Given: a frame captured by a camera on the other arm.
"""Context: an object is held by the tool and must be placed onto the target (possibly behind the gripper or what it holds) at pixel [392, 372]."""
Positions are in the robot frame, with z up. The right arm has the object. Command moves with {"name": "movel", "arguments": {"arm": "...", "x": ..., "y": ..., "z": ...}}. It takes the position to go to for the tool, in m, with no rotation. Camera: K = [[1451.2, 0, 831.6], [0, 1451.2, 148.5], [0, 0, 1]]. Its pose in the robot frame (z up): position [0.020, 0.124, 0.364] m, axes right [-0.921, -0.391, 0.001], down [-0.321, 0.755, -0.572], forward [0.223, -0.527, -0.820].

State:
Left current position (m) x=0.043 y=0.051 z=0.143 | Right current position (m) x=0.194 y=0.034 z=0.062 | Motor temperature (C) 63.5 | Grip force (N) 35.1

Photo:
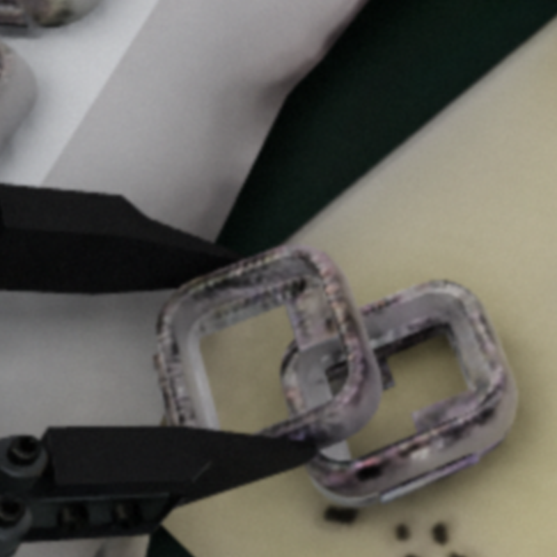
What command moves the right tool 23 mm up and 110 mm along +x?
{"name": "movel", "arguments": {"arm": "right", "x": 0.304, "y": 0.034, "z": 0.085}}

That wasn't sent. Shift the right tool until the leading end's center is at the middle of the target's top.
{"name": "movel", "arguments": {"arm": "right", "x": 0.169, "y": 0.024, "z": 0.061}}
